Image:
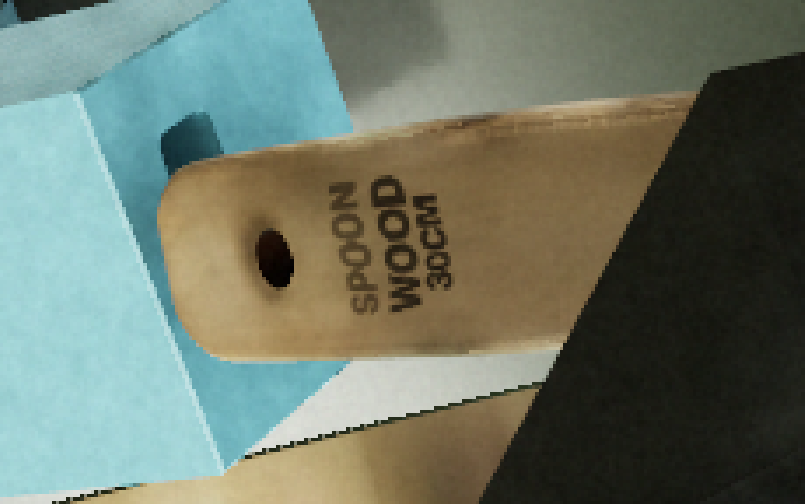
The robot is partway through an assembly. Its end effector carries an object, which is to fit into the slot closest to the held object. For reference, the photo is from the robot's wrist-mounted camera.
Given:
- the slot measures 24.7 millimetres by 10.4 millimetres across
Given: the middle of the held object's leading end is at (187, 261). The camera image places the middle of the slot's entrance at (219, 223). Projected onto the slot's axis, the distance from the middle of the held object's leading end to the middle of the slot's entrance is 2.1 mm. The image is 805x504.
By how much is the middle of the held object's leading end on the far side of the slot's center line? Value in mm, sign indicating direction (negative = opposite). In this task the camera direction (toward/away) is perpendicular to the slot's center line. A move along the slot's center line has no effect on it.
-9.3
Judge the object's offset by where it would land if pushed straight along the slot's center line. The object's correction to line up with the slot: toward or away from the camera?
Away
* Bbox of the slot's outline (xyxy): [154, 103, 281, 343]
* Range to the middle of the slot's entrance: 29.6 cm
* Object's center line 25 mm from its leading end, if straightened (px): (374, 230)
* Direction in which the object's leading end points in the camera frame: [-0.59, 0.03, 0.81]
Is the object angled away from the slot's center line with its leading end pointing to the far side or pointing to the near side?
Far side
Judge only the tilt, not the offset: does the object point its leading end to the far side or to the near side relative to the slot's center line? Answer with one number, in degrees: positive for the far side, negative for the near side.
+17
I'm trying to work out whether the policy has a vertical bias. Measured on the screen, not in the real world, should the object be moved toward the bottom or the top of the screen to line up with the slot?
Top
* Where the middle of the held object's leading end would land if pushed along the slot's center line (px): (172, 264)
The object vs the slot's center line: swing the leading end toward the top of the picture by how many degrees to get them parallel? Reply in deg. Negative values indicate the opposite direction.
-2
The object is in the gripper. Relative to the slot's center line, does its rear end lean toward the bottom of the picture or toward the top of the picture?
Down
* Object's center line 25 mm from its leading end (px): (324, 248)
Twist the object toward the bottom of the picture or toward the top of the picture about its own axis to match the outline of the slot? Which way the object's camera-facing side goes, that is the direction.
Down
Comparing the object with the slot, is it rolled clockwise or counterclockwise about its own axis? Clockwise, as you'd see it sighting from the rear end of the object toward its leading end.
Clockwise
